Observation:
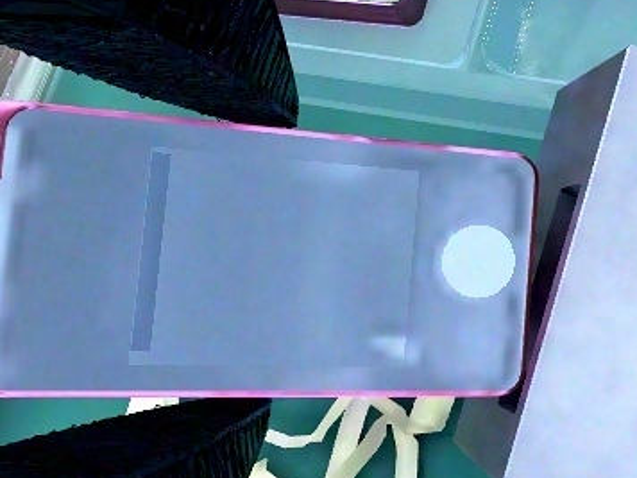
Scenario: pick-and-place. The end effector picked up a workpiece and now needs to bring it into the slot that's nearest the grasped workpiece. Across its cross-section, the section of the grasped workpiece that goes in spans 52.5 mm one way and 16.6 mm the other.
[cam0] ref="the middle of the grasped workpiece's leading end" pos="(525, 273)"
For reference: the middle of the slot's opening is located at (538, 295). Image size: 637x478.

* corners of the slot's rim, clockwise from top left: (560, 188), (581, 182), (514, 415), (497, 404)
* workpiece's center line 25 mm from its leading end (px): (409, 267)
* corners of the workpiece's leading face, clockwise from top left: (523, 169), (542, 162), (526, 388), (508, 378)
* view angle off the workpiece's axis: 76 degrees
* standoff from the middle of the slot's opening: 6 mm
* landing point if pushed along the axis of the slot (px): (550, 280)
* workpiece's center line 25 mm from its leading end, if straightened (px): (414, 241)
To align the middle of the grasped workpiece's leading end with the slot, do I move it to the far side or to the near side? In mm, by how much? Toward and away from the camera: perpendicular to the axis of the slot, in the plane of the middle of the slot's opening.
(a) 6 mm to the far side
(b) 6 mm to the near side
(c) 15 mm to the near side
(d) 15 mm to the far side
a
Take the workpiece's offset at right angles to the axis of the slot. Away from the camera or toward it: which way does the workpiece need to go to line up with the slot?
away
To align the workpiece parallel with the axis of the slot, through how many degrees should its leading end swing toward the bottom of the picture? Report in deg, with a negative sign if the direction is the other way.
13
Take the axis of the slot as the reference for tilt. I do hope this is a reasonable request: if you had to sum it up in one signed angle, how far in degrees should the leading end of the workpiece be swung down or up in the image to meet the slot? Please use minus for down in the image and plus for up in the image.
-13°
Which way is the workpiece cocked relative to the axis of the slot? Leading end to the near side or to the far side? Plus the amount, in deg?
1 degree to the far side
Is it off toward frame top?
Yes
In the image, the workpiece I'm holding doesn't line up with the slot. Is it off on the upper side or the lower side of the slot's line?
upper
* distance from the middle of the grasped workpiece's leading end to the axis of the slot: 7 mm
